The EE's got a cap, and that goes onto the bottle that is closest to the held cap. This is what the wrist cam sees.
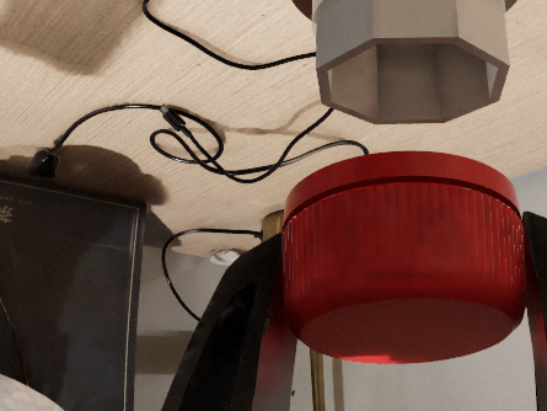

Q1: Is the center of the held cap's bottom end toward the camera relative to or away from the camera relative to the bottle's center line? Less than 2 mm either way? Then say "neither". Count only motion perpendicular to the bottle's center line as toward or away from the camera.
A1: Away
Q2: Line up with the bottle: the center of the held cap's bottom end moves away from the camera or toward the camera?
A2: Toward
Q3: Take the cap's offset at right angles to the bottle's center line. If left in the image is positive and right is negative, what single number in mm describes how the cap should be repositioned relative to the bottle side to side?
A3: -2.1 mm
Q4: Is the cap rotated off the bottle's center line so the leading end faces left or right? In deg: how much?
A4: Left, 0.9°
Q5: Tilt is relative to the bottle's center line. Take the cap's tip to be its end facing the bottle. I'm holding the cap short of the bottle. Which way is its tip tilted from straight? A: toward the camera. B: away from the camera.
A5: B
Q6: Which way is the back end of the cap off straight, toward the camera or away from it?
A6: Toward the camera, by 9.1°.
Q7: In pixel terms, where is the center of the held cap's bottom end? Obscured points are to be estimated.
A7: [401, 211]
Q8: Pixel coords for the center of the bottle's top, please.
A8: [412, 86]
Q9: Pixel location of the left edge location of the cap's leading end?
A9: [285, 217]
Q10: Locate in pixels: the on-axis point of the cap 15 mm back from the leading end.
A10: [406, 319]
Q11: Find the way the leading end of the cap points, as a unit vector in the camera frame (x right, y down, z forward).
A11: [-0.02, -0.87, 0.49]
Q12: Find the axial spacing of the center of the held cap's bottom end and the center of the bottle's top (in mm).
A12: 14.0 mm
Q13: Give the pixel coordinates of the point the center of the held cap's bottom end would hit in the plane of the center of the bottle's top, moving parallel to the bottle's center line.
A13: [397, 114]
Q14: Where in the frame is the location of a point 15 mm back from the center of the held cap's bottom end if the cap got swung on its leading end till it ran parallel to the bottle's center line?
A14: [404, 324]
